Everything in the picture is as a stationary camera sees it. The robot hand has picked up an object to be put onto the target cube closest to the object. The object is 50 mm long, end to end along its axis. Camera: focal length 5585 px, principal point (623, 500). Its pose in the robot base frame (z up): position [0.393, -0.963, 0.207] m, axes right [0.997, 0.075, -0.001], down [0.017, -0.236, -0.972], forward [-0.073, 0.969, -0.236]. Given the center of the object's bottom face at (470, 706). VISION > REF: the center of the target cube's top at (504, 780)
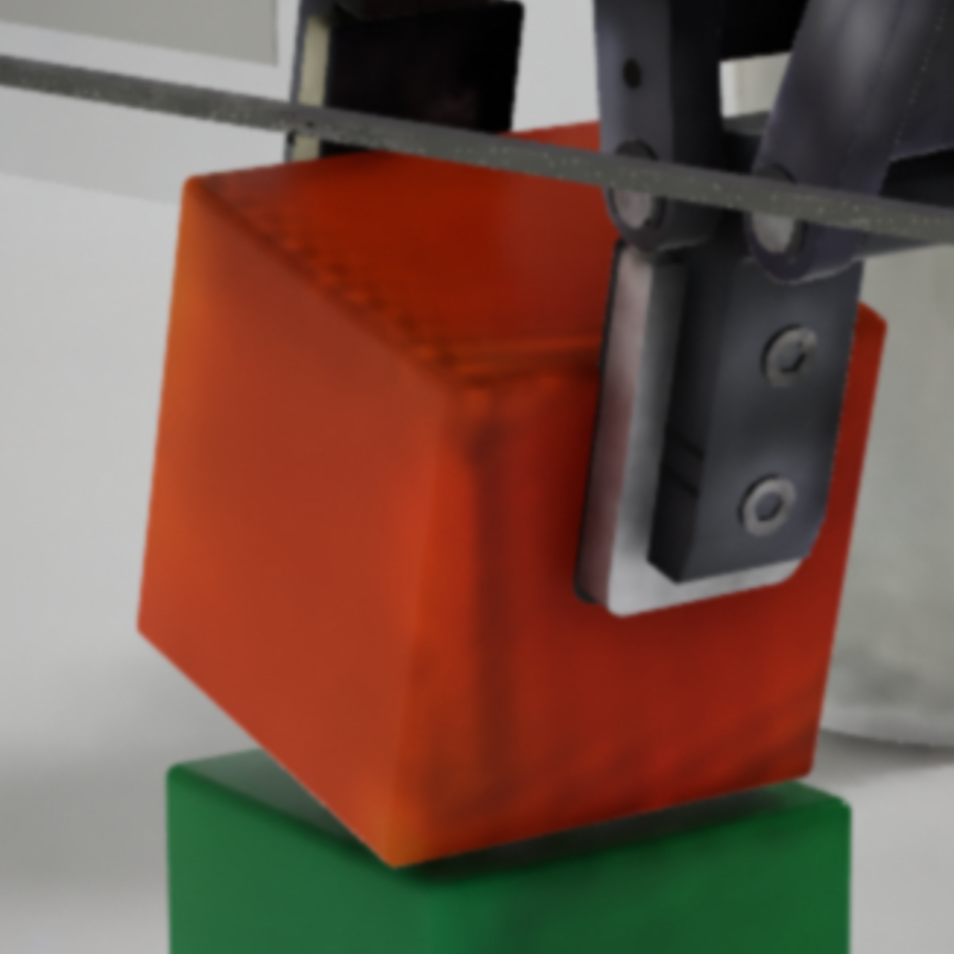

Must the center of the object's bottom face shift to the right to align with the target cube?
Yes
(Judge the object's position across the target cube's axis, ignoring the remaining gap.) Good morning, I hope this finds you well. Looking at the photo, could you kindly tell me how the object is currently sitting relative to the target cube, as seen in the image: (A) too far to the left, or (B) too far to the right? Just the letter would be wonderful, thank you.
A
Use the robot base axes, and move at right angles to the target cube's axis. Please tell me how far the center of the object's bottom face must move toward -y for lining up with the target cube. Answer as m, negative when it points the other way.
0.000
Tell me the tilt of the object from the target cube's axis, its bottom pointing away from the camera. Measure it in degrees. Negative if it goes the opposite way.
13
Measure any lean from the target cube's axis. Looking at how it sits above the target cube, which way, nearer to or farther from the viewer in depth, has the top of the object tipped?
Toward the viewer
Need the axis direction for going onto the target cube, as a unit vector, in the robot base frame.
[0.00, 0.00, -1.00]
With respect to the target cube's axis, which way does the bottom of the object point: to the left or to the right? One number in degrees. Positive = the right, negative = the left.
-7
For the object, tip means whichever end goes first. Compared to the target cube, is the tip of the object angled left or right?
Left.
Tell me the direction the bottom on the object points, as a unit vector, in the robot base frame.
[-0.15, 0.21, -0.97]
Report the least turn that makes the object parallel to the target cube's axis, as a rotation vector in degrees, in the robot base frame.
[-12, -9, 0]
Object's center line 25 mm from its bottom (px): (501, 480)
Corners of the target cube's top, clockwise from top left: (157, 762), (562, 684), (860, 798), (439, 888)
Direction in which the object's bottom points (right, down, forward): [-0.13, 0.89, 0.44]
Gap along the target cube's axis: 0.007 m
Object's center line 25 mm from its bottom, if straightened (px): (469, 458)
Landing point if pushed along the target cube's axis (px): (471, 778)
